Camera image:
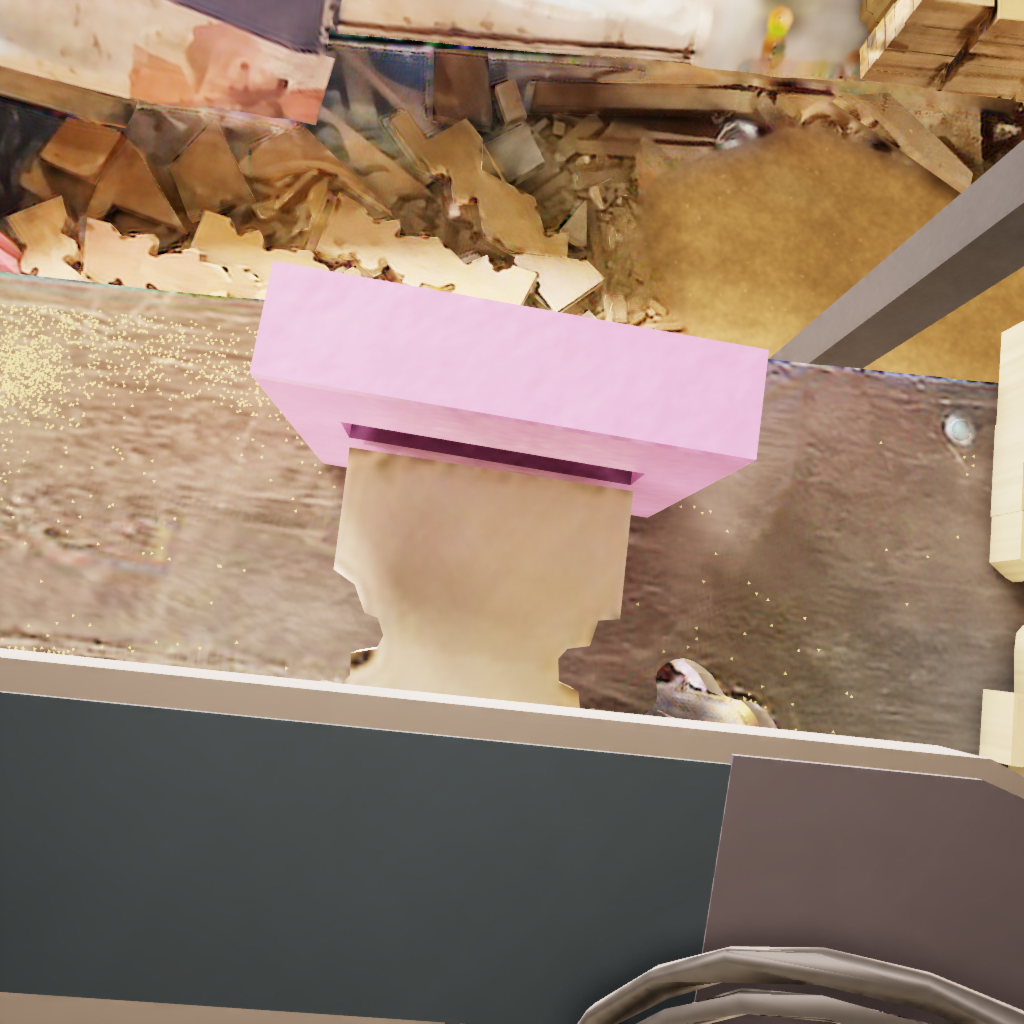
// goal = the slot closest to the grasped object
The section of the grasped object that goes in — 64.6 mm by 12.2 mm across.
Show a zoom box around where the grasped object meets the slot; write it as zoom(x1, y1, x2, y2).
zoom(200, 190, 780, 770)
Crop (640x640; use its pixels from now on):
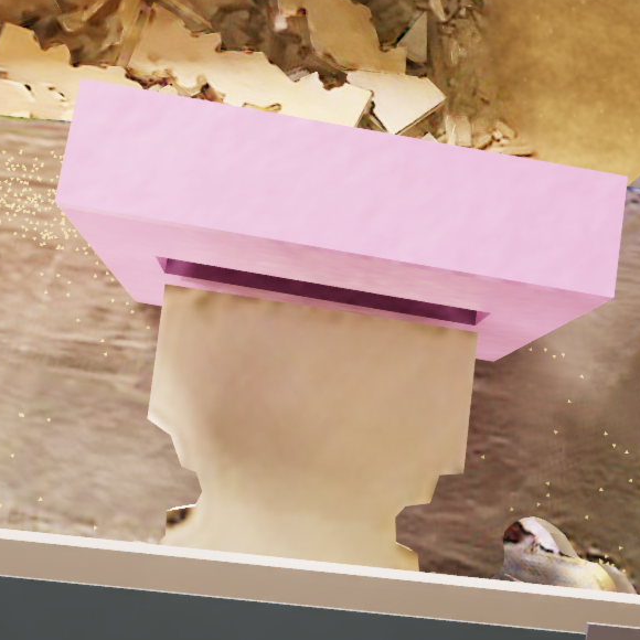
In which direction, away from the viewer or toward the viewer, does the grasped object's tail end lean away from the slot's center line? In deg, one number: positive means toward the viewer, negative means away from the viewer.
1
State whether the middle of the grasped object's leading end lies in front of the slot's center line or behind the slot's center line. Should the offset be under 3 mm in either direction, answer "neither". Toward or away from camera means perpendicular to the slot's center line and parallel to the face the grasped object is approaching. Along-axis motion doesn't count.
Behind
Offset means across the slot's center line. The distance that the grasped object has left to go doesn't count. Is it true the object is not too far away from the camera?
No
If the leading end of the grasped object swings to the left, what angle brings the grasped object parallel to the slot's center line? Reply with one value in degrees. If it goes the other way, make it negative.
-1
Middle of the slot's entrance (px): (322, 292)
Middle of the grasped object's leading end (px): (321, 312)
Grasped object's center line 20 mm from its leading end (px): (307, 406)
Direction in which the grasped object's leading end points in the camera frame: [0.14, -0.98, 0.16]
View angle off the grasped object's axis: 78 degrees
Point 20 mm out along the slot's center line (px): (307, 388)
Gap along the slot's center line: 0.003 m
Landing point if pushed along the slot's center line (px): (324, 296)
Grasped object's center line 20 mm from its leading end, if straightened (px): (306, 406)
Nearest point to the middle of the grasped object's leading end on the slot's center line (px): (320, 308)
